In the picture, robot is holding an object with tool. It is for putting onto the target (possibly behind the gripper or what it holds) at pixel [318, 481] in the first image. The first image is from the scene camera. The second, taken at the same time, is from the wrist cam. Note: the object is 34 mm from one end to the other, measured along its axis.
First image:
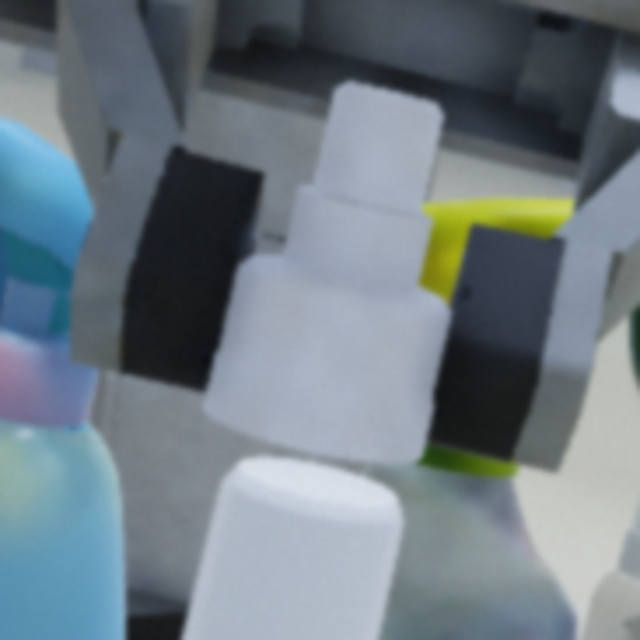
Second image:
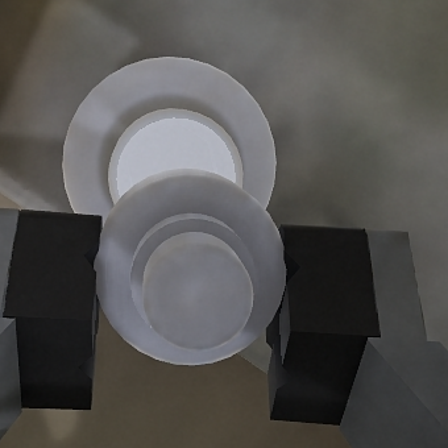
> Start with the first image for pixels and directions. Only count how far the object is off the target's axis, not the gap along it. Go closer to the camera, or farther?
Closer.
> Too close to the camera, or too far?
Too far.
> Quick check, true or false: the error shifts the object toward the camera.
False
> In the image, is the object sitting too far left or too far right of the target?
Left
